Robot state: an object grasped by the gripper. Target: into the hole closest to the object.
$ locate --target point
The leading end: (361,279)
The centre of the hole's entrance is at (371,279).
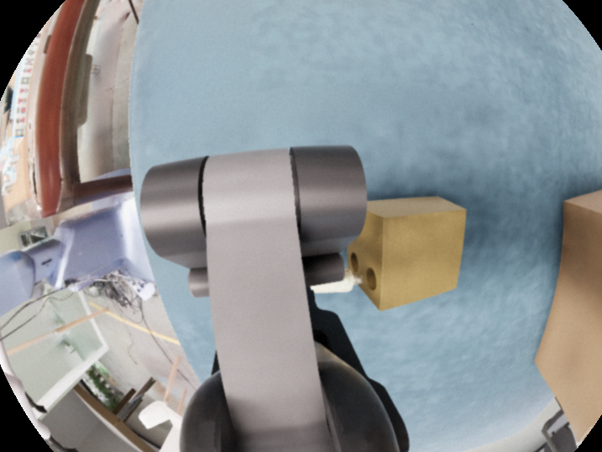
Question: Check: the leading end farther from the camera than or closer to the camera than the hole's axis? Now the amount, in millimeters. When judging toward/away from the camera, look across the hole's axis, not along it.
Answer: 3 mm closer
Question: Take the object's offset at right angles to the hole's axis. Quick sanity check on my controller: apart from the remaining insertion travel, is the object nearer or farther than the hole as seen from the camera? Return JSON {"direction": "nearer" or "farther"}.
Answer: {"direction": "nearer"}
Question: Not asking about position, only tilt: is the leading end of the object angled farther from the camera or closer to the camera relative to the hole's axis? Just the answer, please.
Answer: Closer
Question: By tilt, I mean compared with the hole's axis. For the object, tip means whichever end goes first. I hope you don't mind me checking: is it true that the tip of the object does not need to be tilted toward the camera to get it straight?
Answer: Yes
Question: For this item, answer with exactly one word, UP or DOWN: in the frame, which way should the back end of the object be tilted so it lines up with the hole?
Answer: DOWN
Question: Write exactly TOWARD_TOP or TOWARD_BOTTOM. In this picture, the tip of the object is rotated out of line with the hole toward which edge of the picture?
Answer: TOWARD_BOTTOM
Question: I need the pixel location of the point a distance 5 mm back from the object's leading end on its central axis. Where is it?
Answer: (352,280)
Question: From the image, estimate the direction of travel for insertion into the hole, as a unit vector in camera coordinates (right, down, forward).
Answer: [0.98, -0.12, 0.18]
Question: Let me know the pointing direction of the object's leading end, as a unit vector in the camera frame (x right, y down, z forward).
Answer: [1.00, -0.04, -0.07]
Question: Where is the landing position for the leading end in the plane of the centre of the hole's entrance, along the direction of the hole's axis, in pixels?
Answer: (372,277)
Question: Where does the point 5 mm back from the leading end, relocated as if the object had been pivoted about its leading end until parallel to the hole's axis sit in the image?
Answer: (353,281)
